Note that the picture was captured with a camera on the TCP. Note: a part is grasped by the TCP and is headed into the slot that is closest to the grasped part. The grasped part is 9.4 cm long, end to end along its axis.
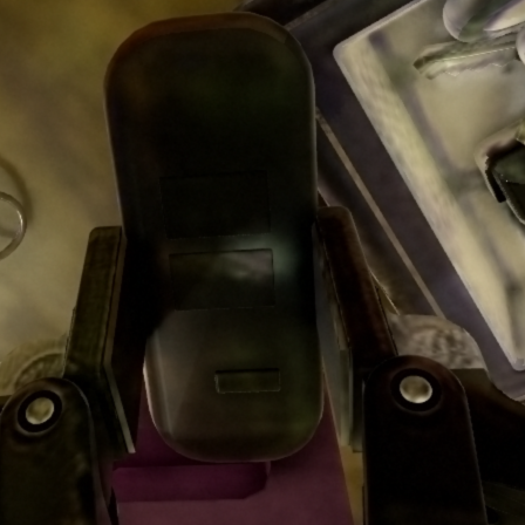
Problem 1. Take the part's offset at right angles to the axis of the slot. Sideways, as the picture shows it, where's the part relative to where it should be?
Too far right

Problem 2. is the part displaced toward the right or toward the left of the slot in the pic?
toward the right

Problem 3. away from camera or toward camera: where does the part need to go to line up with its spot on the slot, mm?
away from camera, 1 mm

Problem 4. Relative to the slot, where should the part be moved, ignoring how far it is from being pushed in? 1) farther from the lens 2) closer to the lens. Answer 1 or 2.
1

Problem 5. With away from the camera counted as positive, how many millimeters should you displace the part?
1 mm

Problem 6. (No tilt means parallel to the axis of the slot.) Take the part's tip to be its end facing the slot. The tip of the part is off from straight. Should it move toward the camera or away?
away
